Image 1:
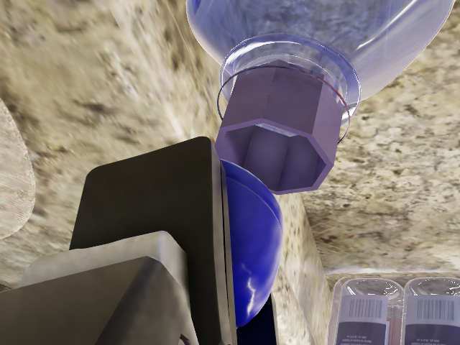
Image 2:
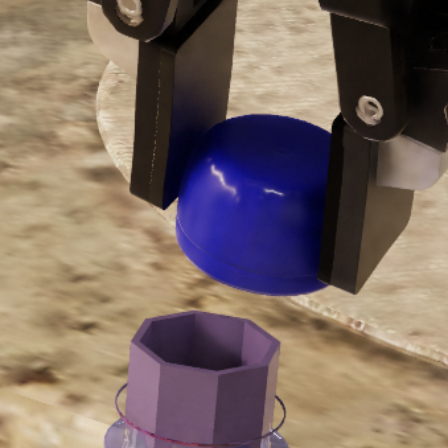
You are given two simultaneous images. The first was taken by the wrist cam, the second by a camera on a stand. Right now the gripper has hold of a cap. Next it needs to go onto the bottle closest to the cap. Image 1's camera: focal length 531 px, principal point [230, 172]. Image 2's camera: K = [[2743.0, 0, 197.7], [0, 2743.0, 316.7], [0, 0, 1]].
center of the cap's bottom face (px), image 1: [205, 208]
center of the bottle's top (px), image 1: [270, 160]
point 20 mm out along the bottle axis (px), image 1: [249, 241]
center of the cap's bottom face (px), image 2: [261, 249]
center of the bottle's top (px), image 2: [206, 341]
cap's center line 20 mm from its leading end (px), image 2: [282, 151]
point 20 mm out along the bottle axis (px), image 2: [215, 236]
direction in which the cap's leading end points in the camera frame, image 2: [-0.17, 0.82, 0.54]
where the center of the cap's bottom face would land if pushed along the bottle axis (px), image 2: [253, 332]
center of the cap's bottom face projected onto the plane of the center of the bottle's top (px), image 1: [226, 145]
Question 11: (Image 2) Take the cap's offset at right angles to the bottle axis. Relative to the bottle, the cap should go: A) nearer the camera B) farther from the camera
A
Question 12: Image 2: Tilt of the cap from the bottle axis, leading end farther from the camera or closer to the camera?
farther
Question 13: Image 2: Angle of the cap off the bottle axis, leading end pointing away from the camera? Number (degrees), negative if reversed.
9
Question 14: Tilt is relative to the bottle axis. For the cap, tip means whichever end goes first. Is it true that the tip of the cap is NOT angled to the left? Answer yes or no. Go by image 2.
no
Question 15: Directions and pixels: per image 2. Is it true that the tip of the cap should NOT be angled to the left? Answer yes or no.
yes
